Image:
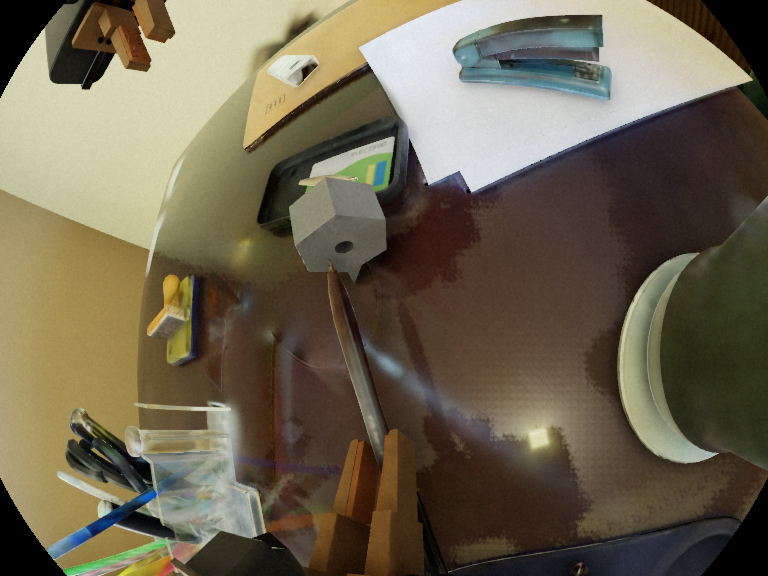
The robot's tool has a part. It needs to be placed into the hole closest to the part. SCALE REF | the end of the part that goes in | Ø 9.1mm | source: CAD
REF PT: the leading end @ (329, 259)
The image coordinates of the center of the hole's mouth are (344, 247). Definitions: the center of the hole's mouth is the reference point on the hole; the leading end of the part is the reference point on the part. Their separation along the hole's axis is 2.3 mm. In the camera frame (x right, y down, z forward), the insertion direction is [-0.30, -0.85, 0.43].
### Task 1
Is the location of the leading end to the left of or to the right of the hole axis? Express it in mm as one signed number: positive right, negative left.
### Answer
-9.3
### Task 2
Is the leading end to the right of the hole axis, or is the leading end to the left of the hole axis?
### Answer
Left
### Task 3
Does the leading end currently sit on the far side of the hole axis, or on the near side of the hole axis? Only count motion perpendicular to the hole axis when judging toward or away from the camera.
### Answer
Far side
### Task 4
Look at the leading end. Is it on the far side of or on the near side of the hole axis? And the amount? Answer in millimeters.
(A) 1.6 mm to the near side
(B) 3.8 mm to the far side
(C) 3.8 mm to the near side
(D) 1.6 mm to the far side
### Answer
B
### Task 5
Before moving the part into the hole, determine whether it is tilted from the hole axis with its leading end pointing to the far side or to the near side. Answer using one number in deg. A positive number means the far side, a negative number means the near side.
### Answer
-1
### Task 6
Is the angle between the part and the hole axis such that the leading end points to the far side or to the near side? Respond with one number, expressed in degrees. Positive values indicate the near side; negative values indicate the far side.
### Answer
+1
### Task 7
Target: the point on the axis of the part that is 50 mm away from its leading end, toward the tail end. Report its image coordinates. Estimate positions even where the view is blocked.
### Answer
(353, 349)
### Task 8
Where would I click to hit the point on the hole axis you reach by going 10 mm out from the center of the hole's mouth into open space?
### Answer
(348, 262)
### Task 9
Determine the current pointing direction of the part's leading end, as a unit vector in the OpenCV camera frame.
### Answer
[-0.30, -0.86, 0.41]
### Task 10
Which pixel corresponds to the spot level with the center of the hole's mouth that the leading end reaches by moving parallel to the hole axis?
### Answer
(328, 256)
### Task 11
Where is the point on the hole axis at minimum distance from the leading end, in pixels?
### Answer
(345, 250)
